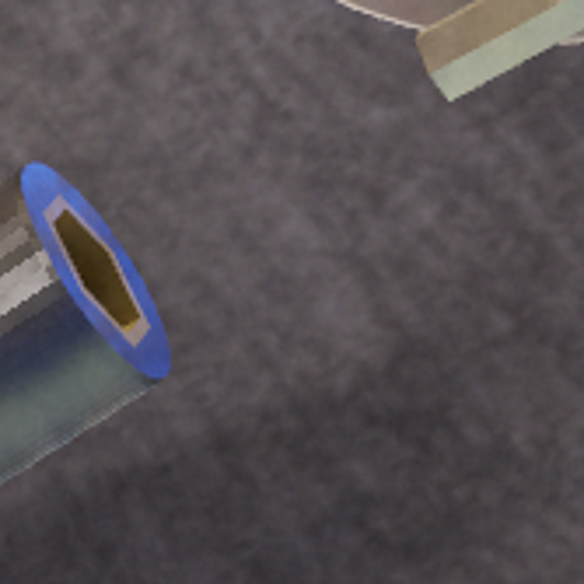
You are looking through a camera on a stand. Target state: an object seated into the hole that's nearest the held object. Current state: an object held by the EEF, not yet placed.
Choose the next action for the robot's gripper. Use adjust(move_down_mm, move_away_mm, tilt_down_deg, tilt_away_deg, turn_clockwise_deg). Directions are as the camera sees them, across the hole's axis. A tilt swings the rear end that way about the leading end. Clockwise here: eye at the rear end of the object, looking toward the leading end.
adjust(-0.7, -3.1, -4, 0, 0)
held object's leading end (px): (433, 67)
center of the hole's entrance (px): (96, 270)
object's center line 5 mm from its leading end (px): (498, 31)
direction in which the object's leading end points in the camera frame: [-0.86, 0.45, 0.26]
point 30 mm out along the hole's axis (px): (464, 34)
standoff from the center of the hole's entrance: 26.3 mm
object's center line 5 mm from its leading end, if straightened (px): (495, 27)
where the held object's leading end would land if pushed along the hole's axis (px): (113, 272)
